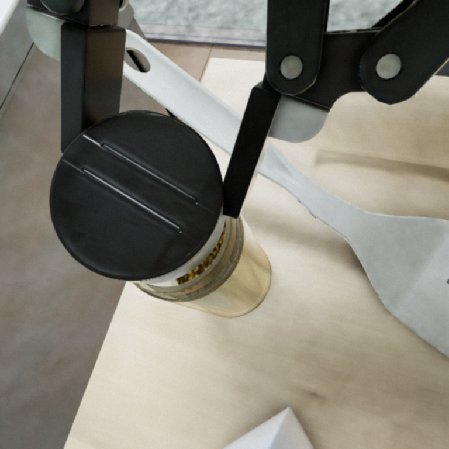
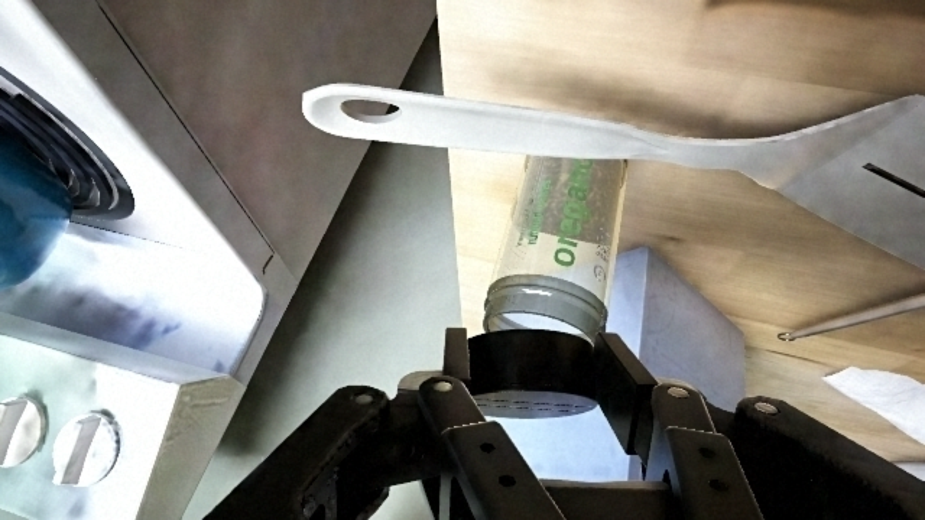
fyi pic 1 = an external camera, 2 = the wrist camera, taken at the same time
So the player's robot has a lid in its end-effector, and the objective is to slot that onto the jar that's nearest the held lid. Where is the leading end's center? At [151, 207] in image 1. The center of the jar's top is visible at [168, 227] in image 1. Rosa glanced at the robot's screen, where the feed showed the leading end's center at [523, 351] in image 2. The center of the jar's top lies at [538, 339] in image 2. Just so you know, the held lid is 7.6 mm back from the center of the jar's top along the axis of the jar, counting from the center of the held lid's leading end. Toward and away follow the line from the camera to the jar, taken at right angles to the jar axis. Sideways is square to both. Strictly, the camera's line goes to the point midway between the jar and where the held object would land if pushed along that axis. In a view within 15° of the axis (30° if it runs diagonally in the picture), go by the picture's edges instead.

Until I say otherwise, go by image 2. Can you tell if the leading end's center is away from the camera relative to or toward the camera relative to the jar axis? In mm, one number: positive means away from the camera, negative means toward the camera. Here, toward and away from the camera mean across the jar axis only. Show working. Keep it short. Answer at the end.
Image 2: leading end at [523, 351], jar at [538, 339]
Image 1: leading end at [151, 207], jar at [168, 227]
Let g be the gap along the axis, d the offset away from image 2's camera, and s the offset to the right in image 2
s ≈ -4.4 mm
In image 2 it looks 5.6 mm out along the axis: 0.92 g + 0.39 d + 0.01 s = 5.6
In image 1 it looks -1.8 mm across the axis (down is positive): 0.93 d - 0.36 s = -1.8
Solving: g = 7.7 mm, d = -3.6 mm
Answer: -3.6
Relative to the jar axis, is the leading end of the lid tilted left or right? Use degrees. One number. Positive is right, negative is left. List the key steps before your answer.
Leading end at [523, 351]
10 mm back along its center line: [524, 378]
If it were straight, that would be at [517, 377]
The difference has a component of 7.0 px right
At about 2.86 px/mm, that's 7.0 / 2.86 = 2.4 mm
Its back end leans asin(2.4 / 10) = 14° that way, so its leading end points left
Answer: -14
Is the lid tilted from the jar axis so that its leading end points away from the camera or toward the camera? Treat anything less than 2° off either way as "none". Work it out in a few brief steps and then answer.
Leading end at [523, 351]
10 mm back along its center line: [524, 378]
If it were straight, that would be at [517, 377]
The difference has a component of 0.6 px away from the camera
At about 0.91 px/mm, that's 0.6 / 0.91 = 0.7 mm
Its back end leans asin(0.7 / 10) = 4° that way, so its leading end points toward the camera
Answer: toward
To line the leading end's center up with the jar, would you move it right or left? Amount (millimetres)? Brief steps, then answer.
Leading end at [523, 351], jar at [538, 339]
Gap along the axis ≈ 7.6 mm
Pushed straight on, it lands at [527, 332]
Its miss has a component of 12.0 px left
Scale that way ≈ 2.71 px/mm
Offset = 12.0 / 2.71 = 4.4 mm
Answer: right, 4.4 mm
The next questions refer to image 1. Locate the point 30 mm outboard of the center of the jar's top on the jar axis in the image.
[124, 194]
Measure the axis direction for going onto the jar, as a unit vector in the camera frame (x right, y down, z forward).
[0.25, 0.31, 0.92]
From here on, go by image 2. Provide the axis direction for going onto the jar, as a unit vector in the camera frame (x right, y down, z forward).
[0.27, -0.82, 0.50]
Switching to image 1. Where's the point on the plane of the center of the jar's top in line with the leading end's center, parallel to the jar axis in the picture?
[160, 215]
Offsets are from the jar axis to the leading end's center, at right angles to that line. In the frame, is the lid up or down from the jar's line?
It's up from the line in the frame.
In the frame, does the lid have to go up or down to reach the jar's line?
It has to go down in the frame.
